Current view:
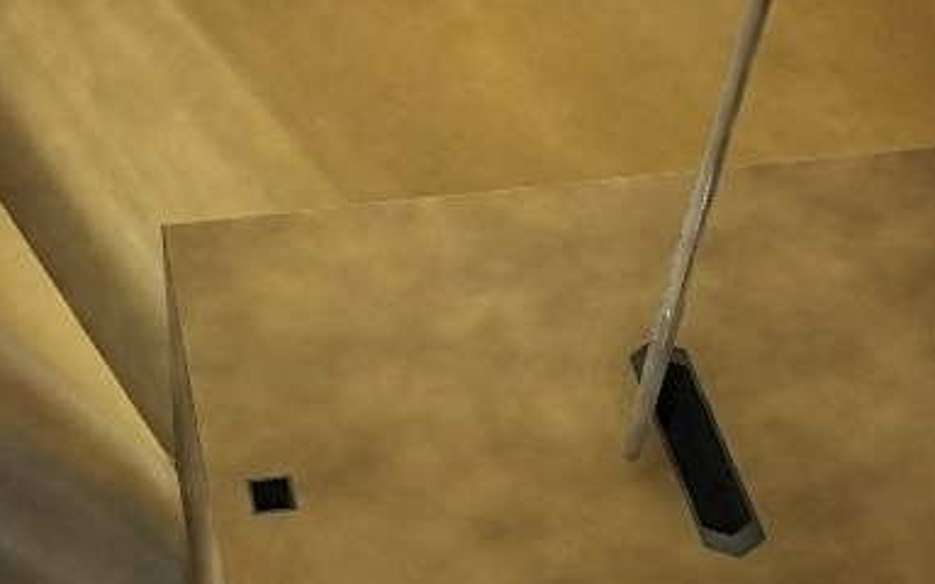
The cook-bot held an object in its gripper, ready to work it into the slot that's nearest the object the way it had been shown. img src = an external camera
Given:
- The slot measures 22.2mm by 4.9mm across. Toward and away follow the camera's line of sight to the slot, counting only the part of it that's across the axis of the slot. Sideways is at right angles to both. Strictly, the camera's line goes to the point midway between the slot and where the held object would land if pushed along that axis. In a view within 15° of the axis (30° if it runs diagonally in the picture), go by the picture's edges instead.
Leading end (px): (645, 396)
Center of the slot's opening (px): (694, 443)
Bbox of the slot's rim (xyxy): [644, 359, 748, 536]
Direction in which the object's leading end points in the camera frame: [-0.03, 0.62, 0.79]
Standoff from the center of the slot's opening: 1.2 mm
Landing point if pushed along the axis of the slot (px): (642, 404)

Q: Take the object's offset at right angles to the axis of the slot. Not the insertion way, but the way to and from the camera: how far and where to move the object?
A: 3.2 mm closer to the camera

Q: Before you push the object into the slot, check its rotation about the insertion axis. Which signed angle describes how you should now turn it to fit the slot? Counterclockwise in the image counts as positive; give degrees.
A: +27°

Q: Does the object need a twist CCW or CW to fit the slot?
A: It needs a 27° twist CCW.

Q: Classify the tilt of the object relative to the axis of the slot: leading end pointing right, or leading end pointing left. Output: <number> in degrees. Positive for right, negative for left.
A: -1

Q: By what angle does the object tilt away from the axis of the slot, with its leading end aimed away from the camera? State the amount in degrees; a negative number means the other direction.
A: 0

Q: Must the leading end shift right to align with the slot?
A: Yes

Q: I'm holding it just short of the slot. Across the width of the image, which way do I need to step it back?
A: To the right.
